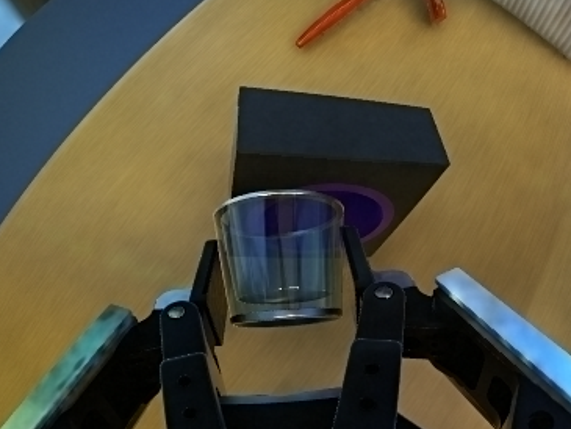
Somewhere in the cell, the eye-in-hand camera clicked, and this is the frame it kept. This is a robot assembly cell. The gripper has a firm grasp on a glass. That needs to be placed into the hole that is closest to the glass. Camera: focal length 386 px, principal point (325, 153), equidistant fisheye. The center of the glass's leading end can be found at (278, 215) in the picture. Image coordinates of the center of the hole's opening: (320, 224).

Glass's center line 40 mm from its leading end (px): (287, 322)
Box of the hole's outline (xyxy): [256, 190, 383, 250]
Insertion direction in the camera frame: [-0.11, -0.79, 0.60]

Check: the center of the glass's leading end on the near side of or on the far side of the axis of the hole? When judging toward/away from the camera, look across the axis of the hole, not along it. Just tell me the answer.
Near side

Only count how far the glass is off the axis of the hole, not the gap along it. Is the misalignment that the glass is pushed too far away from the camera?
No

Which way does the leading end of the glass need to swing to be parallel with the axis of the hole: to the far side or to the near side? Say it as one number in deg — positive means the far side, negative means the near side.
8

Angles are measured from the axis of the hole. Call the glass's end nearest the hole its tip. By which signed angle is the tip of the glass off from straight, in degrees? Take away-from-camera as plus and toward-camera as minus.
-8°
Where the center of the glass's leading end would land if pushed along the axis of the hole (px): (278, 204)
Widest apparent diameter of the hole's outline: 127 px
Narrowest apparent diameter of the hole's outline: 58 px
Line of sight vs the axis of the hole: 63°
